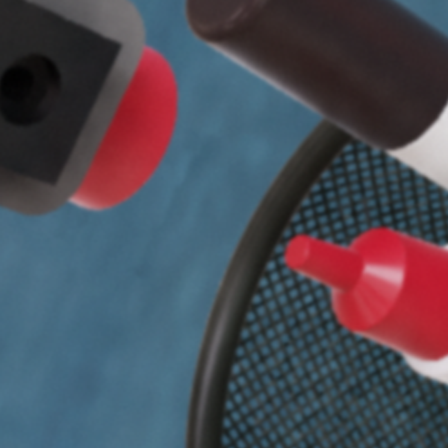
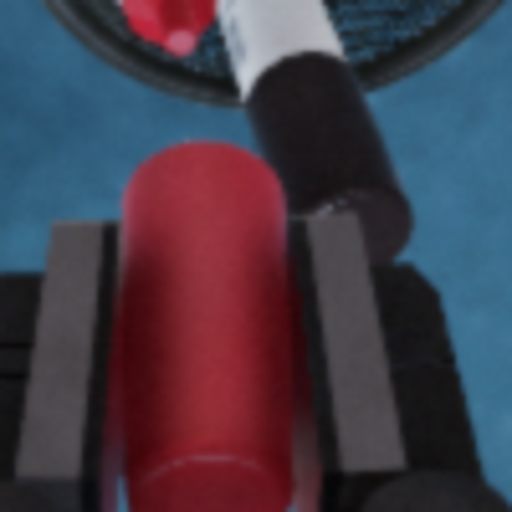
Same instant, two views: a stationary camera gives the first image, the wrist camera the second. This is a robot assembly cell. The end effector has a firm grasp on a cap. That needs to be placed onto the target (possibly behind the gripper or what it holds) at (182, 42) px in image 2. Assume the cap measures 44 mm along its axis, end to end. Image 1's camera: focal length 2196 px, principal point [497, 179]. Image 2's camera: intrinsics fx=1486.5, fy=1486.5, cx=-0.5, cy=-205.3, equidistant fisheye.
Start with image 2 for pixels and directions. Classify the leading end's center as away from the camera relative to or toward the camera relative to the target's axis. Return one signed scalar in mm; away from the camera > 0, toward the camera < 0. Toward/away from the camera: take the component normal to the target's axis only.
4.7

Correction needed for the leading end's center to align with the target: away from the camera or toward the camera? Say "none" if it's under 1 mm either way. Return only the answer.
toward

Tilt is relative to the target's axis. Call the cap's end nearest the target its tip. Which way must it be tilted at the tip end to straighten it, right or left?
left

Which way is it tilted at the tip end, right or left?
right

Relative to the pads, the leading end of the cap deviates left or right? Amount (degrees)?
left, 0.1°

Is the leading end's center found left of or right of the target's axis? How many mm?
left, 3.4 mm
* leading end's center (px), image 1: [118, 127]
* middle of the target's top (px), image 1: [295, 250]
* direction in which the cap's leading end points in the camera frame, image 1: [0.61, 0.30, 0.73]
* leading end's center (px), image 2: [202, 206]
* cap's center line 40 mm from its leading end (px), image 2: [209, 474]
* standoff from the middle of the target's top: 27.7 mm
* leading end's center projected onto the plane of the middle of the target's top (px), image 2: [165, 81]
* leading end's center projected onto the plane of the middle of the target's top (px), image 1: [324, 212]
